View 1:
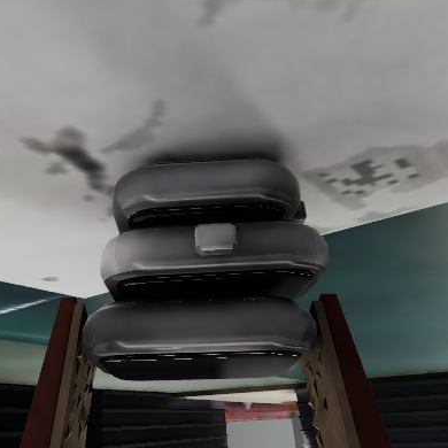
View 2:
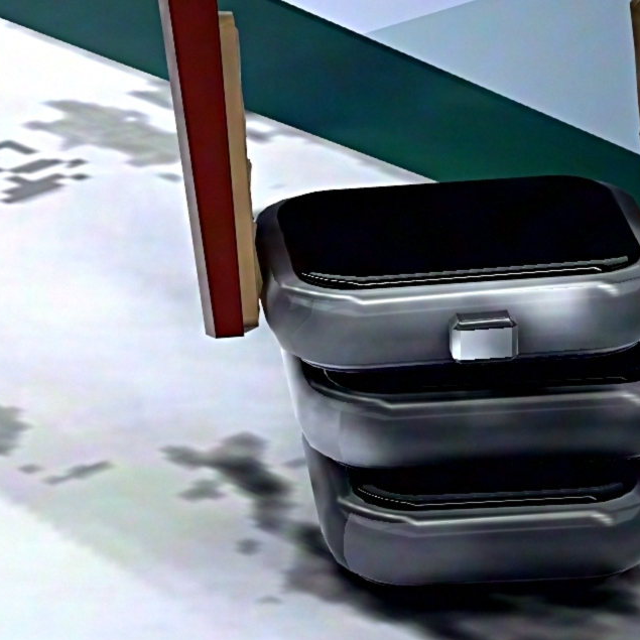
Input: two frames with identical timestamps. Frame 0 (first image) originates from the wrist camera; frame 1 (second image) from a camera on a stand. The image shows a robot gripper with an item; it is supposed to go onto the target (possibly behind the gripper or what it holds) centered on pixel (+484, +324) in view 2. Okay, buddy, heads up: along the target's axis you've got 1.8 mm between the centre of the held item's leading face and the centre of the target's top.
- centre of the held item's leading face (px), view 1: [196, 309]
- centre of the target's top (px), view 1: [212, 297]
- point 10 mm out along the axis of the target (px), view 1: [216, 340]
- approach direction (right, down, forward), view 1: [-0.04, -0.89, 0.46]
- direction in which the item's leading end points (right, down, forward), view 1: [-0.02, -0.87, 0.49]
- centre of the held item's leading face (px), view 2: [458, 328]
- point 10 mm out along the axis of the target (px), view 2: [485, 253]
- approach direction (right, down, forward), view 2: [0.03, 0.93, 0.37]
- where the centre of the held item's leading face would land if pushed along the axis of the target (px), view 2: [458, 341]
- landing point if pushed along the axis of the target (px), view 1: [195, 302]
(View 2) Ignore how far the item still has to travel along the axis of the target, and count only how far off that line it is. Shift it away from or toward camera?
Away
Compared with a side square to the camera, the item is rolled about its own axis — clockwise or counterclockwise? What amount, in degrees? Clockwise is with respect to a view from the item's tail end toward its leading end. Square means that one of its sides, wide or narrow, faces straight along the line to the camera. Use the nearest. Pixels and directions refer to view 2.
counterclockwise, 7°
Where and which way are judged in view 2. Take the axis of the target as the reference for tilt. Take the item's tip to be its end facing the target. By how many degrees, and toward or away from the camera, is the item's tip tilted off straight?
2 degrees, toward the camera.
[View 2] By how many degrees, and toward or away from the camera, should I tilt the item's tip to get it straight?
2 degrees, away from the camera.
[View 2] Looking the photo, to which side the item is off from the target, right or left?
Left
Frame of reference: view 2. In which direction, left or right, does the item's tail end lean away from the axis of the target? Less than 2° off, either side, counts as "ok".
ok
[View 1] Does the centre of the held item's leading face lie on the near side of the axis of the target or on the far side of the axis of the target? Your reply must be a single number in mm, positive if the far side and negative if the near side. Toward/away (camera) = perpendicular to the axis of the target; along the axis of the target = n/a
5
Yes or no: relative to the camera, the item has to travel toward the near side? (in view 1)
Yes
